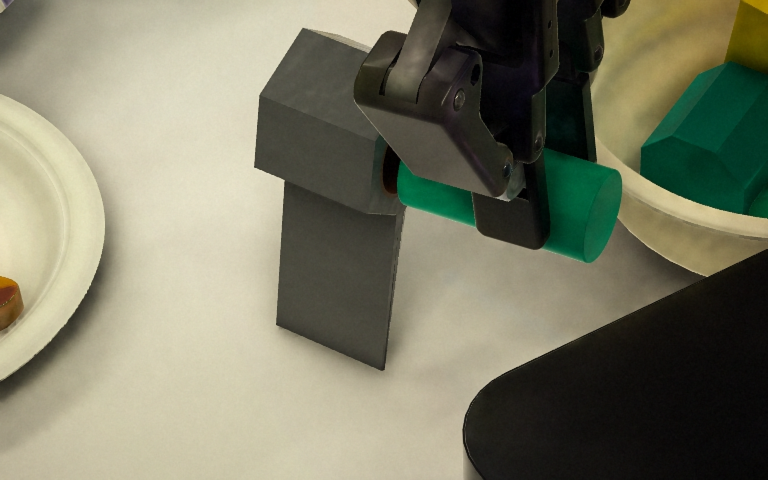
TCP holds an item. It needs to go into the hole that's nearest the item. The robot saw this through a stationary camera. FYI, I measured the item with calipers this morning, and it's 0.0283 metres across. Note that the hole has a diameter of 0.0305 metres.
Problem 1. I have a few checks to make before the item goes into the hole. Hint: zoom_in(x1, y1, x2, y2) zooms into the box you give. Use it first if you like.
zoom_in(330, 0, 650, 320)
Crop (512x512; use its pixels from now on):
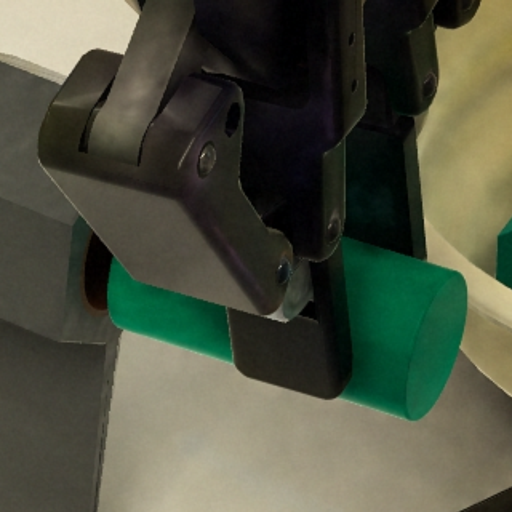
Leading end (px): (140, 254)
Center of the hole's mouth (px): (127, 232)
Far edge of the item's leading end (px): (165, 264)
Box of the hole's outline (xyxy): [84, 154, 169, 310]
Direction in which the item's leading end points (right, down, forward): [-0.89, -0.29, 0.36]
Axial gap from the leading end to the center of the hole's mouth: 4.0 mm
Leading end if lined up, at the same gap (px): (146, 240)
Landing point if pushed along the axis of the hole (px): (122, 246)
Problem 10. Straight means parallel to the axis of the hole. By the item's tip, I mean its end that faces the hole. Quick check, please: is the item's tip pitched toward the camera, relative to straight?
Yes
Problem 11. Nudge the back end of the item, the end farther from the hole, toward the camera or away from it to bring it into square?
Toward the camera
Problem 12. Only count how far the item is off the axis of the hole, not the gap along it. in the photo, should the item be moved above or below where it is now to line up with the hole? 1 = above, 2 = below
1
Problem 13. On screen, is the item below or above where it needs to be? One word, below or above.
below
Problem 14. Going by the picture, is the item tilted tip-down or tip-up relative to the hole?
tip-down
